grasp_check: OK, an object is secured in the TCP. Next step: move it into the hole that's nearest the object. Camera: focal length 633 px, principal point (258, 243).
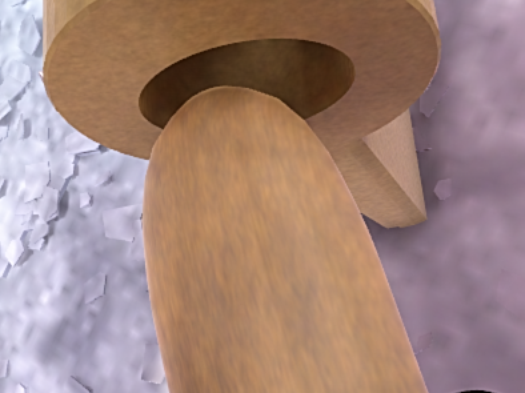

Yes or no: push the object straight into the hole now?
No. Tilt the object's tail end 11 degrees to the left and 5 degrees away from the viewer, pivoting on its leading end. Shift the object 5.0 mm to the right and 1.3 mm away from the viewer. Then slide it straight in.
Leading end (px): (209, 99)
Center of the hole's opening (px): (245, 94)
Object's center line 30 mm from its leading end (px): (268, 302)
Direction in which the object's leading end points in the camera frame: [-0.27, -0.90, 0.34]
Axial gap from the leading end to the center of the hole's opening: 1.1 mm
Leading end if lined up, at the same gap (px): (245, 101)
